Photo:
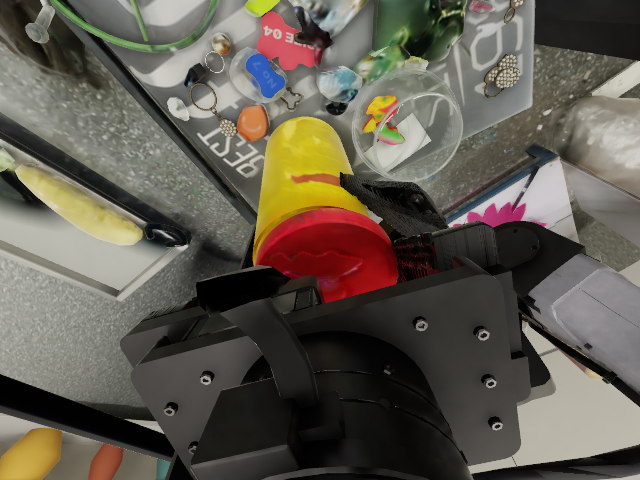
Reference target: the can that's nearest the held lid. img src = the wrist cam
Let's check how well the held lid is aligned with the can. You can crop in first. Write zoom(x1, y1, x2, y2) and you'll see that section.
zoom(220, 130, 450, 360)
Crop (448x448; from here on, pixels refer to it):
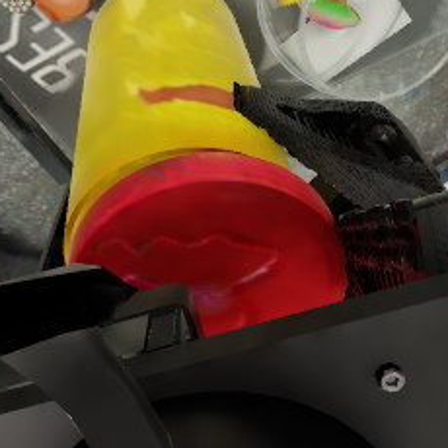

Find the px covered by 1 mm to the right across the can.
3.0

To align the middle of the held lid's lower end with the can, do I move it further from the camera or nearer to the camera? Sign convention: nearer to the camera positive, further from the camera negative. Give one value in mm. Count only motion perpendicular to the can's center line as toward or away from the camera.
2

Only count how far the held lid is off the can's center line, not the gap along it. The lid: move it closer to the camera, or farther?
Closer

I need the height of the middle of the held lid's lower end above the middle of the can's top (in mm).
9 mm

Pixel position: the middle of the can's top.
[189, 251]

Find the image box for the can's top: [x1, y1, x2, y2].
[63, 147, 309, 327]

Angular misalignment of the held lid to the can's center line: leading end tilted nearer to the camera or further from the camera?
further

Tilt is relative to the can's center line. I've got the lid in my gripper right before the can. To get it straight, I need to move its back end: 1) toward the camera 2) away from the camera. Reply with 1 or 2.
2

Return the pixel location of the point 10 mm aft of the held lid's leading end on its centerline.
[209, 292]

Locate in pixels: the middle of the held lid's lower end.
[205, 270]

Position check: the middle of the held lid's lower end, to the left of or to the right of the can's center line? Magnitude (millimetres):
right, 4 mm

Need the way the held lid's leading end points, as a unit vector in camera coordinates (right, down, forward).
[-0.09, -0.57, 0.81]

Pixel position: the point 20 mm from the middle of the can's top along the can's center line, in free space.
[195, 296]

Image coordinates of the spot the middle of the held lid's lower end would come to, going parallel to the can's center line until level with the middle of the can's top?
[202, 252]

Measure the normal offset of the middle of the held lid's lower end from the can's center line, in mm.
5 mm

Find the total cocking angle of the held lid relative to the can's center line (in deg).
6°
